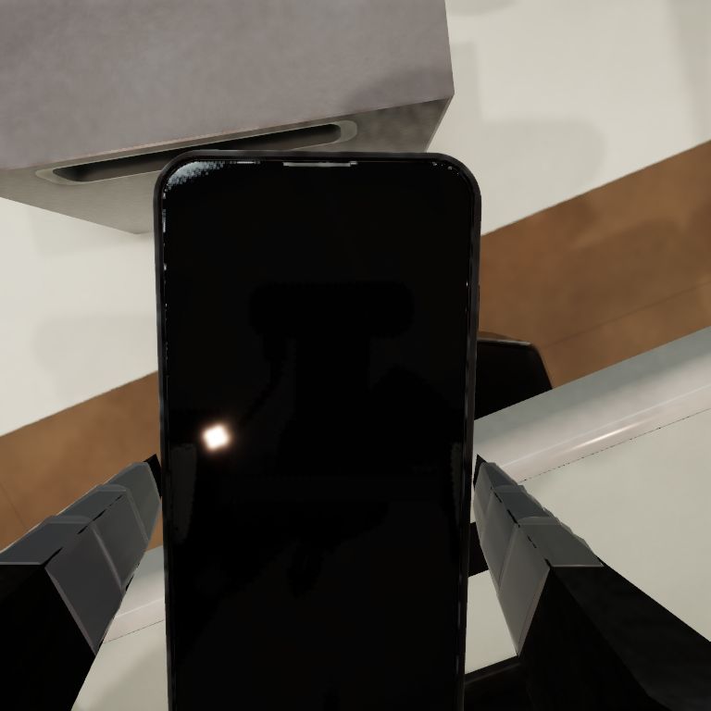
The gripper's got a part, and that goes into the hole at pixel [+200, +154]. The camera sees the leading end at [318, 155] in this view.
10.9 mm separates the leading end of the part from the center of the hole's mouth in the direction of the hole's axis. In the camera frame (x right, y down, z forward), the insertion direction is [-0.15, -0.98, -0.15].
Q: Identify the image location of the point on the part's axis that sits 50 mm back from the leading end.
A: [318, 355]
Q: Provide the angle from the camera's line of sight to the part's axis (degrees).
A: 68.3 degrees
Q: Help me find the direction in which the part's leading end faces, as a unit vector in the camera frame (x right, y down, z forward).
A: [0.01, -1.00, -0.08]
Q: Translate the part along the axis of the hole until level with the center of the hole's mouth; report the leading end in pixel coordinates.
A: [311, 108]
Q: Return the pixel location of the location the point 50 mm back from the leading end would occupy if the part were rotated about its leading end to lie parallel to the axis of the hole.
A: [349, 352]
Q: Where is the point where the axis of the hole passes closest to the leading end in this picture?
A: [208, 194]
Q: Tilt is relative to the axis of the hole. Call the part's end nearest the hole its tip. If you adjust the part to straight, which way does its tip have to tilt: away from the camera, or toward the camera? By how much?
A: Toward the camera, 2.3 degrees
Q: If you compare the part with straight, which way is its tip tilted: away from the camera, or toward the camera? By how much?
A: Away from the camera, 2.3 degrees
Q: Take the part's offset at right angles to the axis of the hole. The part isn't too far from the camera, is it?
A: No, it isn't.
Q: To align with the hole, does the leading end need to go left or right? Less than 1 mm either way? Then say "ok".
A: Left
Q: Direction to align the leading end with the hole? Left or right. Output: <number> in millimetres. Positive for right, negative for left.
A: -31
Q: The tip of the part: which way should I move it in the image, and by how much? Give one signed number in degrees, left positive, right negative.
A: 9.8°
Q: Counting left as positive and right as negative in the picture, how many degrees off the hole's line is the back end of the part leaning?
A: 9.8°
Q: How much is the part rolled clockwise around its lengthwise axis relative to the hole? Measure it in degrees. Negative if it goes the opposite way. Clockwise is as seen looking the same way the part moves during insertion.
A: +0.4
